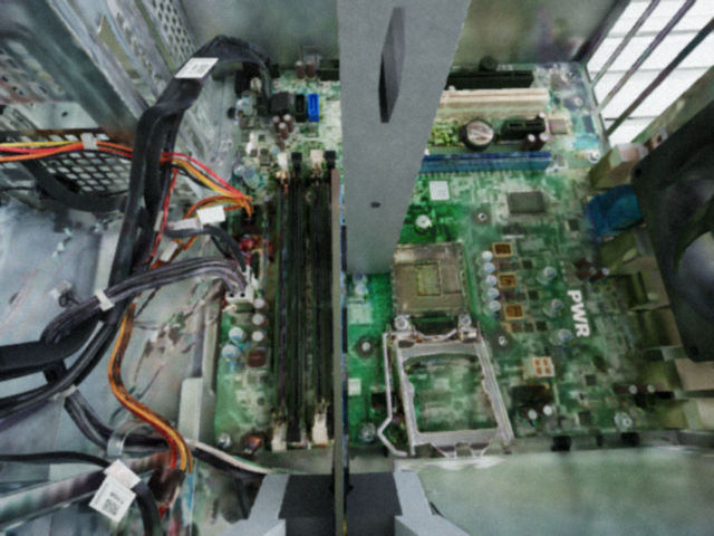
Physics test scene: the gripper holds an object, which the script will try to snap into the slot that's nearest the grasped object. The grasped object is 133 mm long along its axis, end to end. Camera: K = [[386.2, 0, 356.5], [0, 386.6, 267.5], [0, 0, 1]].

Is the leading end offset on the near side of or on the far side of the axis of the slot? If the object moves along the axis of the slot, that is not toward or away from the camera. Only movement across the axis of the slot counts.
near side
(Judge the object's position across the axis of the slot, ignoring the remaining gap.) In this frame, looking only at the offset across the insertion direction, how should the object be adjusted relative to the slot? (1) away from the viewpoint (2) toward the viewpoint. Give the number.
1
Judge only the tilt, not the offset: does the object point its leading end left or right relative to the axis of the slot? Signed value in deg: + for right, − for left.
3
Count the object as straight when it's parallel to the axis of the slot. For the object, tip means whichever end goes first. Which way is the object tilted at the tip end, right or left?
Right
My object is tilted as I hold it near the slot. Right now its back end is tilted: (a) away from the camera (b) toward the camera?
a
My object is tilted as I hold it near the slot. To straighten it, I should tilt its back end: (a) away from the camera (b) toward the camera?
b
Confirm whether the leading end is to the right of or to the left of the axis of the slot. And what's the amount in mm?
12 mm left
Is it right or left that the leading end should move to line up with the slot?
right
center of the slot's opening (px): (390, 75)
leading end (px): (337, 187)
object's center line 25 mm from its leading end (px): (339, 314)
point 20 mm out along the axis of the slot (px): (397, 151)
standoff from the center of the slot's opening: 28 mm
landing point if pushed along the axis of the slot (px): (334, 73)
